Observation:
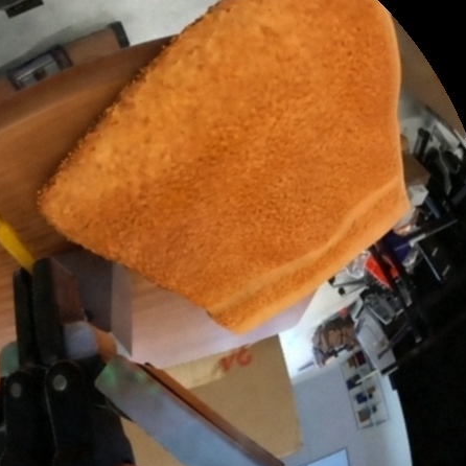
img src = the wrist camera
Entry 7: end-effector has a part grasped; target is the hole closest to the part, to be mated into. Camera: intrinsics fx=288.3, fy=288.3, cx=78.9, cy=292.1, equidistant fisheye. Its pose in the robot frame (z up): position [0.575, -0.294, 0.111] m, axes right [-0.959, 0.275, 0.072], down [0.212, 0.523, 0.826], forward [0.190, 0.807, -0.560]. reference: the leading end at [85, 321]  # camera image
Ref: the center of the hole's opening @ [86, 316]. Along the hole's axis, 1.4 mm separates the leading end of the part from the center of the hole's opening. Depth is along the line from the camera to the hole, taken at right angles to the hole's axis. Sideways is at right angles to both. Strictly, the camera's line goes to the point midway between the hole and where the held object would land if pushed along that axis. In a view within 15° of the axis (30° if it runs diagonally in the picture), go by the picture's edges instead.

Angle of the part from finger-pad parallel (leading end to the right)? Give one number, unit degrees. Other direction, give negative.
0
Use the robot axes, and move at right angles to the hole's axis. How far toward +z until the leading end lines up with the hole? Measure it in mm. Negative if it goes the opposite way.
-4
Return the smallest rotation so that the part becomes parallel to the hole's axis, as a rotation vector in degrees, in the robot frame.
[-8, -1, -5]
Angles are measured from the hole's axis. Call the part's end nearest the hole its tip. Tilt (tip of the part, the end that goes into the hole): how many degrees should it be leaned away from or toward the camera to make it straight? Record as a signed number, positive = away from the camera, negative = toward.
10°
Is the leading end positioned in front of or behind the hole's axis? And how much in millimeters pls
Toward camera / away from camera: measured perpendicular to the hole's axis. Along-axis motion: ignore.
in front, 3 mm
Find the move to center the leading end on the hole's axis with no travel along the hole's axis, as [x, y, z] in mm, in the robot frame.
[0.0, 0.0, -3.6]
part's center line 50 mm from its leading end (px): [17, 248]
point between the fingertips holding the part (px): [44, 272]
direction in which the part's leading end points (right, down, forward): [0.49, 0.57, 0.66]
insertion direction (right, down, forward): [0.40, 0.49, 0.77]
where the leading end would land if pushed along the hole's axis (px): [86, 323]
